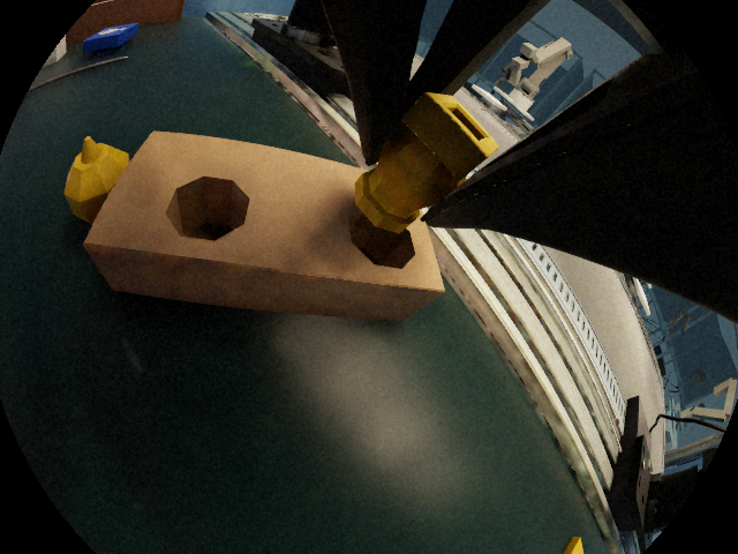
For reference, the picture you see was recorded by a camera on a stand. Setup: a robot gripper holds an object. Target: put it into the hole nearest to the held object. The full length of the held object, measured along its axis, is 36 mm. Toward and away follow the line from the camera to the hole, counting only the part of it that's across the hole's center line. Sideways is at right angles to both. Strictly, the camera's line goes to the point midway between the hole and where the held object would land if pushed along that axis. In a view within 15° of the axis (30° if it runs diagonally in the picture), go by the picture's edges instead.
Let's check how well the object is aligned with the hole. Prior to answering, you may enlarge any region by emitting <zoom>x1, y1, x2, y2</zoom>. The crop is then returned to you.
<zoom>250, 30, 540, 320</zoom>
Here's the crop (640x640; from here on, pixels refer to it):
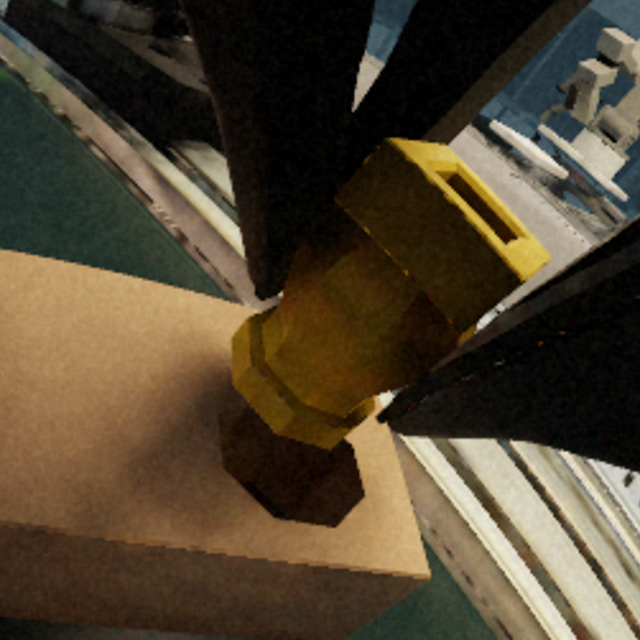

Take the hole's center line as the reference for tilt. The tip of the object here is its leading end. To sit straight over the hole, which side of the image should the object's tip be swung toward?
Right

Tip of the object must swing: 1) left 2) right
2

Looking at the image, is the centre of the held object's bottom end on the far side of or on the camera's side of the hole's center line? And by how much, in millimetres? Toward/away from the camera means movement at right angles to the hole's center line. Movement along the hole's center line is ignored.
4.5 mm to the far side
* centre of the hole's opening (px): [294, 455]
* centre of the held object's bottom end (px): [294, 384]
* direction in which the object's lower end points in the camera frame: [-0.52, 0.39, 0.76]
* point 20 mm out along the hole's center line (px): [372, 358]
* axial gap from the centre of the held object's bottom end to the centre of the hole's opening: 6.8 mm
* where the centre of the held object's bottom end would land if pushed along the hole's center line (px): [273, 414]
